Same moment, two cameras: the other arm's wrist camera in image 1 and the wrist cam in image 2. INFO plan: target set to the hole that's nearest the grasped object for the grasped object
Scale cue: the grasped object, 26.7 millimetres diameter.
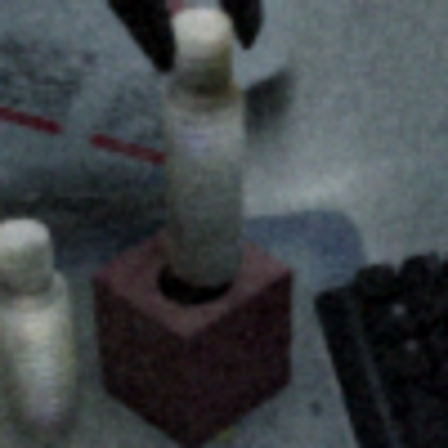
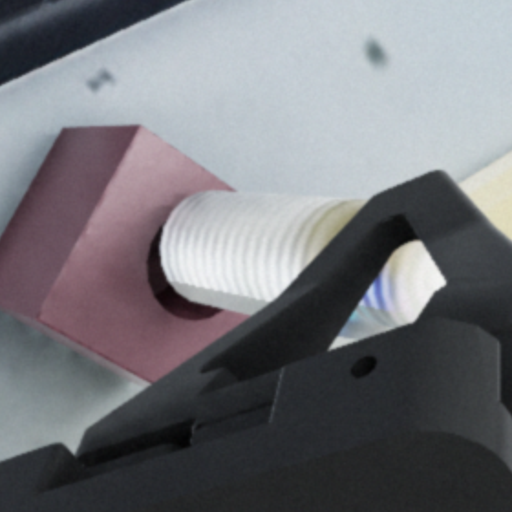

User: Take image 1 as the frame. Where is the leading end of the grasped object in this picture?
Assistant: (207, 265)
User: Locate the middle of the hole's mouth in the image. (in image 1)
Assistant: (195, 280)
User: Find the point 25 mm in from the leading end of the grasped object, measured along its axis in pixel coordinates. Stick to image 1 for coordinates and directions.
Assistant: (205, 197)
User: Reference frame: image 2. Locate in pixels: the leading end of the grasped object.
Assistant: (205, 246)
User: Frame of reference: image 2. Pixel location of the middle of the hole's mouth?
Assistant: (198, 263)
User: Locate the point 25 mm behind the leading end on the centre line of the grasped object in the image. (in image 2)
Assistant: (264, 255)
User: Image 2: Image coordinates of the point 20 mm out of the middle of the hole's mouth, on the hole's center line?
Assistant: (241, 272)
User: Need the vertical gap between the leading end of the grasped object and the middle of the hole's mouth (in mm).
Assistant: 5.7
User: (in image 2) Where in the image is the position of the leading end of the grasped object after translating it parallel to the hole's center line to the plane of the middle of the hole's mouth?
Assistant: (193, 244)
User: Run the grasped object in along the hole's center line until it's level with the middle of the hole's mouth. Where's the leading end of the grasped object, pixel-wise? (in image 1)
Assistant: (208, 280)
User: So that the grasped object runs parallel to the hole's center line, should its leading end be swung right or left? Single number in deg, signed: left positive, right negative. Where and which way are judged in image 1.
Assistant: 0
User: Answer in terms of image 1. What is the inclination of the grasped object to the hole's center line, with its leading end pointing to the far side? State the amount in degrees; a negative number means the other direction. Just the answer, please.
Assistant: 1
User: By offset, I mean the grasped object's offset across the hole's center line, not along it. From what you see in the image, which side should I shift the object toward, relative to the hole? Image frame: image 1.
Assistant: The left
